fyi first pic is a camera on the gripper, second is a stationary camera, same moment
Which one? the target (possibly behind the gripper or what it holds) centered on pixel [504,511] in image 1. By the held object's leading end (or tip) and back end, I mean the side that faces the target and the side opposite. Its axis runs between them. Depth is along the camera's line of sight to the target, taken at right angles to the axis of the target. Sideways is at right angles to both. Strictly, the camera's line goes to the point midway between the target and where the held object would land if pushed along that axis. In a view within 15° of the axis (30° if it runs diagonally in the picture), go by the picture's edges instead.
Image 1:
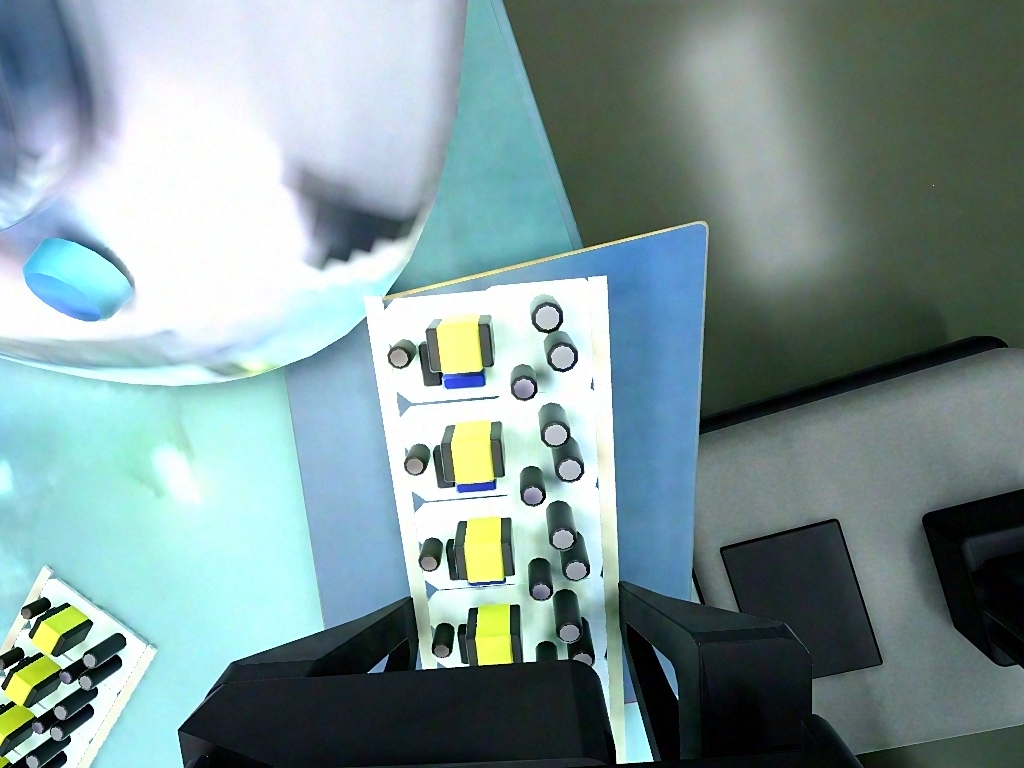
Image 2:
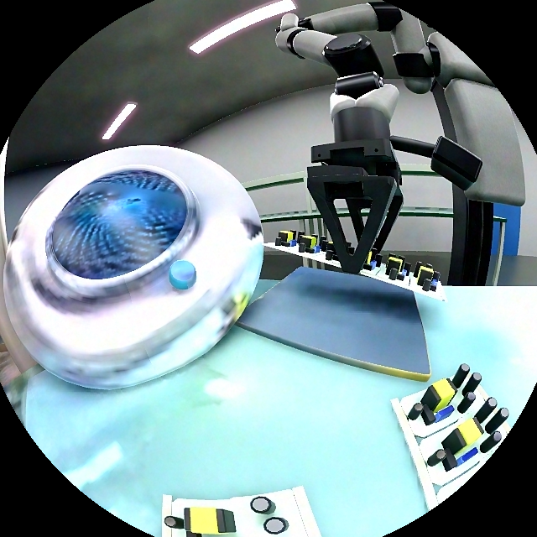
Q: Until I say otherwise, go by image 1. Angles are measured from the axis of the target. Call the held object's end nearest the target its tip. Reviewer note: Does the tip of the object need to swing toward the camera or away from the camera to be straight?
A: The tip needs to swing 5.7° away from the camera.

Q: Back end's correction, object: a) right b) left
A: b

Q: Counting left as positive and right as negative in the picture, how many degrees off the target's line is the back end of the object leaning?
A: -12.1°

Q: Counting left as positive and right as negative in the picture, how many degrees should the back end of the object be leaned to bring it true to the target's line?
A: 12.1°

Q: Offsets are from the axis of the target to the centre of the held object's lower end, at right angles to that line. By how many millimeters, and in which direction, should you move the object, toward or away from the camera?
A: 6.9 mm toward the camera

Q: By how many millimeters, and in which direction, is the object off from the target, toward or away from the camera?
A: 6.9 mm away from the camera

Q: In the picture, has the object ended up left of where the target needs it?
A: No

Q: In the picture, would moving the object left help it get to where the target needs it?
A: Yes

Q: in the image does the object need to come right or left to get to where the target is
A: left
